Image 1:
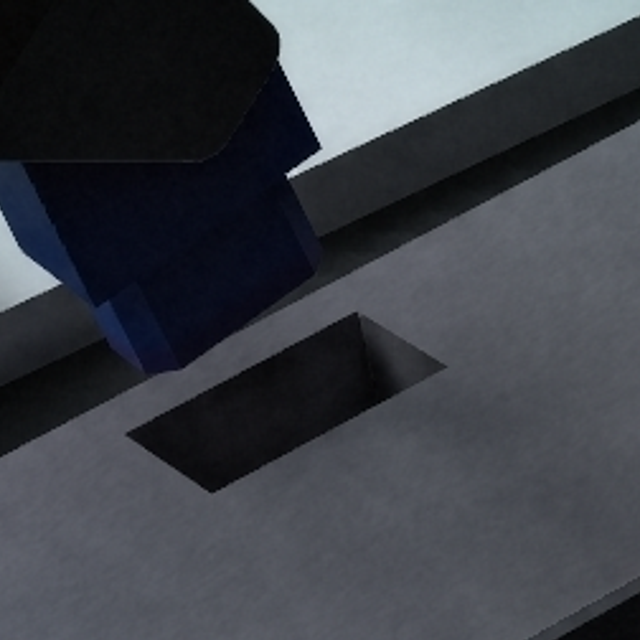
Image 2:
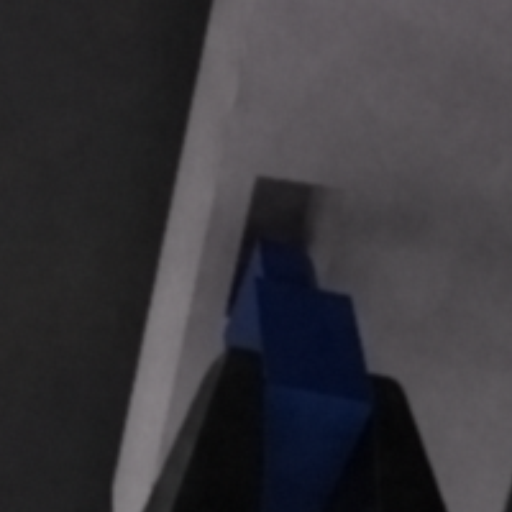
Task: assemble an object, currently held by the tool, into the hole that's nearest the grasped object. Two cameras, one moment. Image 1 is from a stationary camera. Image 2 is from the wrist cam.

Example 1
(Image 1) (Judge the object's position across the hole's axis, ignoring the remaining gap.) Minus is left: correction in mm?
2.8 mm
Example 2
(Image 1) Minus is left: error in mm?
-2.8 mm
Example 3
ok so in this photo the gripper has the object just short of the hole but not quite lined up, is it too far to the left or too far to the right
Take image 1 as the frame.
too far to the left
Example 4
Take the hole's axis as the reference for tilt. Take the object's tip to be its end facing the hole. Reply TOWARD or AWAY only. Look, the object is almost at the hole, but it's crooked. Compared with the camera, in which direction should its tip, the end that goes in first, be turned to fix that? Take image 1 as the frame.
TOWARD
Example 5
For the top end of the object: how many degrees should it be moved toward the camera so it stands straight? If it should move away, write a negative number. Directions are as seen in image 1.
-4°
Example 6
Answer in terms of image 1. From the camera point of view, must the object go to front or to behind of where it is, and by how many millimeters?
To front, 2.2 mm
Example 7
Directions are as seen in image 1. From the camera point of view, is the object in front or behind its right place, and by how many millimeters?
Behind, 2.2 mm
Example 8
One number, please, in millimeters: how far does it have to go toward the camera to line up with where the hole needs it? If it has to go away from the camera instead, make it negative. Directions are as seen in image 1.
+2.2 mm
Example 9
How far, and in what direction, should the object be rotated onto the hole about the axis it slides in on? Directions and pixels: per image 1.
3 degrees counterclockwise
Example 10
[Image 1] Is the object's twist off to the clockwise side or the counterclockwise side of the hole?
clockwise
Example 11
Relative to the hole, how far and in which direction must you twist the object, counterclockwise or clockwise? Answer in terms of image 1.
Twist it 3° counterclockwise.
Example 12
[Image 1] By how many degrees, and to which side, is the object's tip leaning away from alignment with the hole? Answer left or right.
10 degrees, right
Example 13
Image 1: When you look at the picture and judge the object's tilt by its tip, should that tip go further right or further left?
The tip should go further left.
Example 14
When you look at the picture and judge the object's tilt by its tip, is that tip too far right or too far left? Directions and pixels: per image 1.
The tip is too far right.
